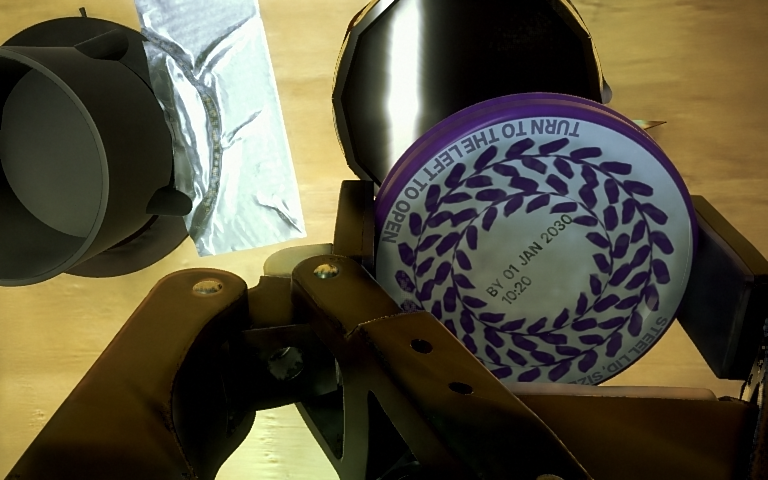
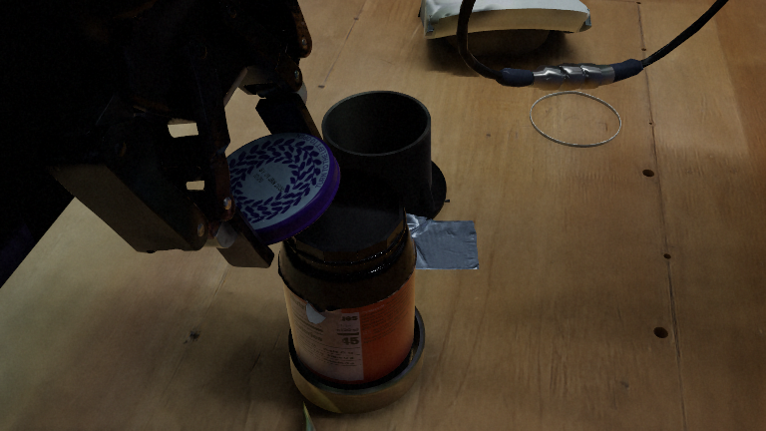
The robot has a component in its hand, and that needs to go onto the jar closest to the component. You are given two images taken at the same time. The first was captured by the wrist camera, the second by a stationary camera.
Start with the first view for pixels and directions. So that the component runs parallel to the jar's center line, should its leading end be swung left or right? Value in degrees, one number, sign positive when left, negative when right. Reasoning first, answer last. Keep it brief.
Leading end at (525, 249)
10 mm back along its center line: (533, 271)
If it were straight, that would be at (529, 260)
The difference has a component of 5.5 px right
At about 5.21 px/mm, that's 5.5 / 5.21 = 1.1 mm
Its tail end leans asin(1.1 / 10) = 6° that way, so its leading end points left
Answer: -6

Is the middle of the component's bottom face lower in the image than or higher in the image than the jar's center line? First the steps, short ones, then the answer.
Leading end at (525, 249), jar at (465, 103)
Gap along the axis ≈ 15.8 mm
Pushed straight on, it lands at (519, 235)
Its miss has a component of 131.5 px down in the image
Scale that way ≈ 4.45 px/mm
Offset = 131.5 / 4.45 = 29.6 mm
Answer: lower

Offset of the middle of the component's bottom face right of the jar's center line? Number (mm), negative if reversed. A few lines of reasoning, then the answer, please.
Leading end at (525, 249), jar at (465, 103)
Gap along the axis ≈ 15.8 mm
Pushed straight on, it lands at (519, 235)
Its miss has a component of 58.2 px right
Scale that way ≈ 4.5 px/mm
Offset = 58.2 / 4.5 = 12.9 mm
Answer: 12.9

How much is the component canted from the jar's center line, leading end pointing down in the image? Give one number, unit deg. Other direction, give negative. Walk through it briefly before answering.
Leading end at (525, 249)
10 mm back along its center line: (533, 271)
If it were straight, that would be at (529, 260)
The difference has a component of 11.8 px down in the image
At about 5.0 px/mm, that's 11.8 / 5.0 = 2.4 mm
Its tail end leans asin(2.4 / 10) = 14° that way, so its leading end points up in the image
Answer: -14
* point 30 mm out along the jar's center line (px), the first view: (465, 106)
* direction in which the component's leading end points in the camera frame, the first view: [0.00, -0.42, 0.91]
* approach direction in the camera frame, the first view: [0.10, -0.19, 0.98]
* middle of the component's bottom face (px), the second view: (273, 192)
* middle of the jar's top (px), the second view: (343, 207)
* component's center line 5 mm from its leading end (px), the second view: (269, 185)
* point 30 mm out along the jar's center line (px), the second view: (340, 160)
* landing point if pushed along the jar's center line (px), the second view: (277, 216)

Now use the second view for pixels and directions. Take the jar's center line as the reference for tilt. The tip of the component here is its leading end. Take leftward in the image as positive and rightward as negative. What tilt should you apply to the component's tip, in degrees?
15°

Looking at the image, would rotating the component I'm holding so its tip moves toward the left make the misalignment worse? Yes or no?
No
